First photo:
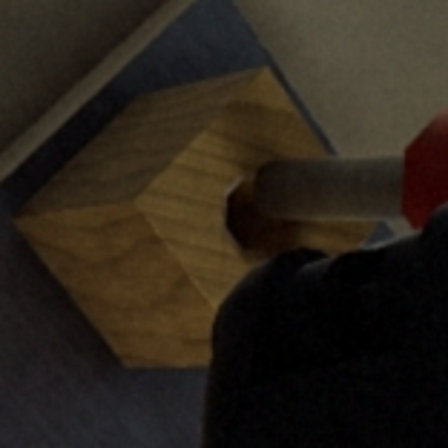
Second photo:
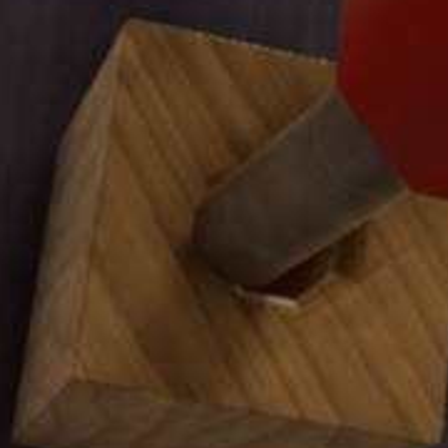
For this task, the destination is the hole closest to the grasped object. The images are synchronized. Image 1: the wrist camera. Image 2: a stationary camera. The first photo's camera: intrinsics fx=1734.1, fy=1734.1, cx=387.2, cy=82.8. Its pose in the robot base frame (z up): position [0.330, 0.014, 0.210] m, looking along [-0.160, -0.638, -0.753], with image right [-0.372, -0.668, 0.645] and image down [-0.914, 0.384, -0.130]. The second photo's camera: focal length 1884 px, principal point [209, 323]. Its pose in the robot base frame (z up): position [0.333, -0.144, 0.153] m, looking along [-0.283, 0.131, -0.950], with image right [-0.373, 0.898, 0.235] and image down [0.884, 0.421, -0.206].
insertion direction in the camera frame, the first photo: [-0.64, 0.13, 0.75]
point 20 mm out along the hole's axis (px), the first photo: [353, 202]
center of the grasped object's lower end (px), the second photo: [241, 235]
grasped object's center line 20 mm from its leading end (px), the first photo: [360, 187]
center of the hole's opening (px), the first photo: [263, 213]
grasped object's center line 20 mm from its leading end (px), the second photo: [341, 162]

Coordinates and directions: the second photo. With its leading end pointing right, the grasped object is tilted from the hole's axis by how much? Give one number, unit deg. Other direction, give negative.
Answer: -6
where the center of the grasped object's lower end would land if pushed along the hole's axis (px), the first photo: [272, 189]

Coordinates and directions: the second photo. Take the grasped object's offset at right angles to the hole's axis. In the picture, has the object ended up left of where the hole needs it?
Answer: Yes

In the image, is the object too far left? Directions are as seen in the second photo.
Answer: Yes
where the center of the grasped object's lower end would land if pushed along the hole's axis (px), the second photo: [238, 238]

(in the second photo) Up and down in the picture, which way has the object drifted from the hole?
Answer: Down

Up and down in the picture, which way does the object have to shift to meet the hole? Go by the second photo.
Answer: Up
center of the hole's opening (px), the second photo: [283, 230]
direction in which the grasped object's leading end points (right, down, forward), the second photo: [-0.33, 0.21, 0.92]
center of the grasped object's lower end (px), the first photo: [276, 188]
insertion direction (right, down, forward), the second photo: [-0.23, 0.21, 0.95]
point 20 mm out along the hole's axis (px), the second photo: [361, 157]

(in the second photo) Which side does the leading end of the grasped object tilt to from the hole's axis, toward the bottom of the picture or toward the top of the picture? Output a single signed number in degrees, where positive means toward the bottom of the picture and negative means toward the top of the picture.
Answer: 0
